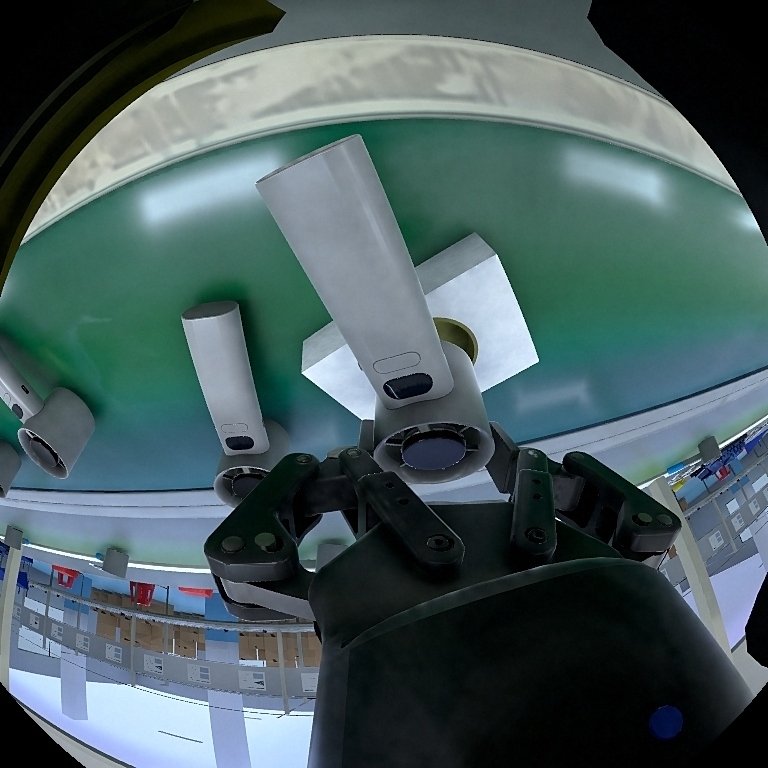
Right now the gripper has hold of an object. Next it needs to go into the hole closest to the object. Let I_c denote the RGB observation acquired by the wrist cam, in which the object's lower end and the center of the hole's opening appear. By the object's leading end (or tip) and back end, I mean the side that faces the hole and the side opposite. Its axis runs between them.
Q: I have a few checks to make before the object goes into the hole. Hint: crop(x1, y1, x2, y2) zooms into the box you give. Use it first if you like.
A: crop(310, 290, 540, 520)
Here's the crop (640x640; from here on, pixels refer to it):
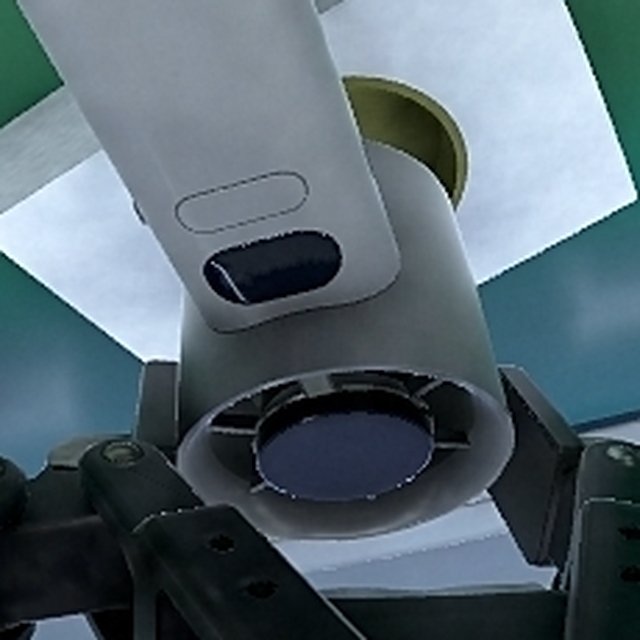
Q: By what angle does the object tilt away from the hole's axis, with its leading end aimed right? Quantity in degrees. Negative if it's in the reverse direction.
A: 8
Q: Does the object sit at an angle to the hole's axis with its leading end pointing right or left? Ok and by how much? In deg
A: right, 8°
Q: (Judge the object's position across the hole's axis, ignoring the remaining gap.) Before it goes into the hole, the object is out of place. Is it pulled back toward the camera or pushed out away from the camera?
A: Pushed out
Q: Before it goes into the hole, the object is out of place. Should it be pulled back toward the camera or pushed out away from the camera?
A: Pulled back
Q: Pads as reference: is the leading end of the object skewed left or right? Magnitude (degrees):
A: left, 1°
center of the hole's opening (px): (327, 198)
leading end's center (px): (320, 237)
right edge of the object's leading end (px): (452, 207)
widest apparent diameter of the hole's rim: 274 px
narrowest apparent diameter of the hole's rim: 194 px
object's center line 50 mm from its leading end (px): (344, 448)
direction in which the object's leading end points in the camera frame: [0.00, -0.73, 0.68]
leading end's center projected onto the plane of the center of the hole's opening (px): (311, 210)
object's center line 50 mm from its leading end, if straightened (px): (384, 444)
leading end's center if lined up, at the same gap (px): (336, 225)
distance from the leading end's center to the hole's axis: 4.4 mm
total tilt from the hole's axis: 8°
